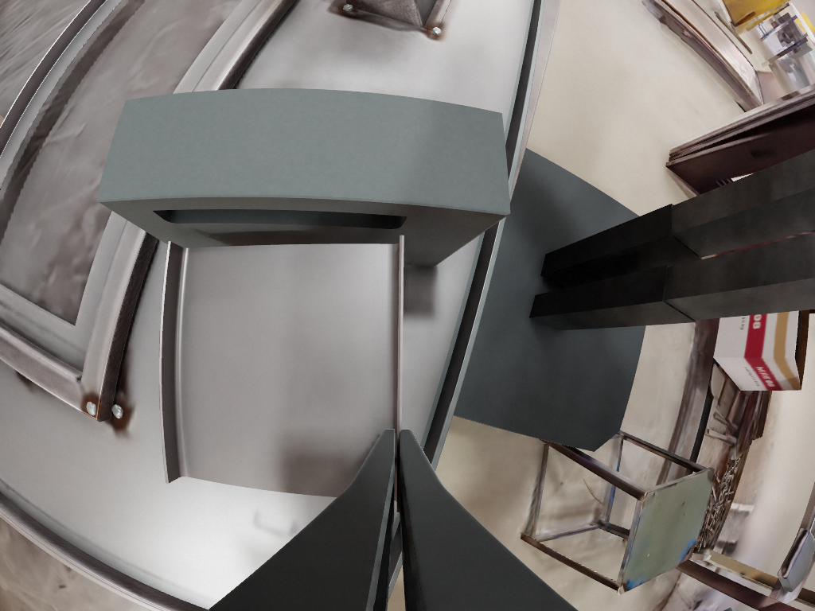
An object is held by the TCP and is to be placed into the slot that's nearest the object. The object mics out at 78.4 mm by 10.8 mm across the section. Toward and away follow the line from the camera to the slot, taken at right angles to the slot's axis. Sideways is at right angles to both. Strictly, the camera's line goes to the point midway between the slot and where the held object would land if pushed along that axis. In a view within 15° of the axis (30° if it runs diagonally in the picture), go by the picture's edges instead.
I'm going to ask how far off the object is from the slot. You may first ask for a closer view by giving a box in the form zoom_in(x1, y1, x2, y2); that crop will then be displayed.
zoom_in(30, 120, 480, 570)
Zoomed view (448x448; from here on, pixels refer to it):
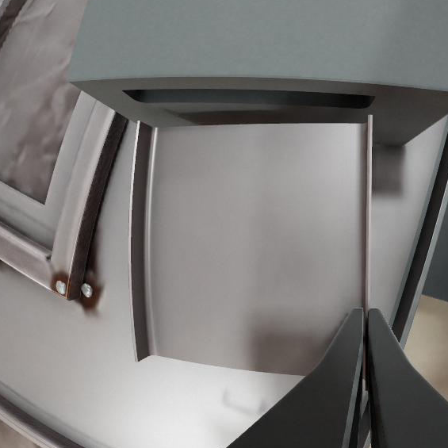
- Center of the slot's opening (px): (244, 96)
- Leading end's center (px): (247, 120)
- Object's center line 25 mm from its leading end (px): (241, 200)
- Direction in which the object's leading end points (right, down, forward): [0.01, -0.99, 0.11]
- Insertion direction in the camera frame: [0.02, -1.00, 0.09]
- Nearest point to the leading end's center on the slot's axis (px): (242, 119)
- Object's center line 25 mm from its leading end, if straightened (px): (241, 200)
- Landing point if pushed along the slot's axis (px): (249, 97)
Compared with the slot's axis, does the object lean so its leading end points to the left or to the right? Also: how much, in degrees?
0°
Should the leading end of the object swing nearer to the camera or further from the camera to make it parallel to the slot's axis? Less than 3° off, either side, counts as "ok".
ok
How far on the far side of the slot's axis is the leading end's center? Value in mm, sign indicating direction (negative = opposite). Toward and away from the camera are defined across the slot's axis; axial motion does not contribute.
0.3
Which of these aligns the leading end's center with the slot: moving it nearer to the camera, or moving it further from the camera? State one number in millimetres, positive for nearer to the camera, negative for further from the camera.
0.3
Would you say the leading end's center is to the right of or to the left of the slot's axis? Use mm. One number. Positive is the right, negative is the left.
1.6
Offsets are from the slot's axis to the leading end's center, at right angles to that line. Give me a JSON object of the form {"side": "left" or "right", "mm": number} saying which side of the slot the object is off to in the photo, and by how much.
{"side": "right", "mm": 1.6}
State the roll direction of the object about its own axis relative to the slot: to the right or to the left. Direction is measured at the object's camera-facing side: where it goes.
Left
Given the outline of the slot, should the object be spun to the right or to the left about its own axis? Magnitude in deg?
10° right
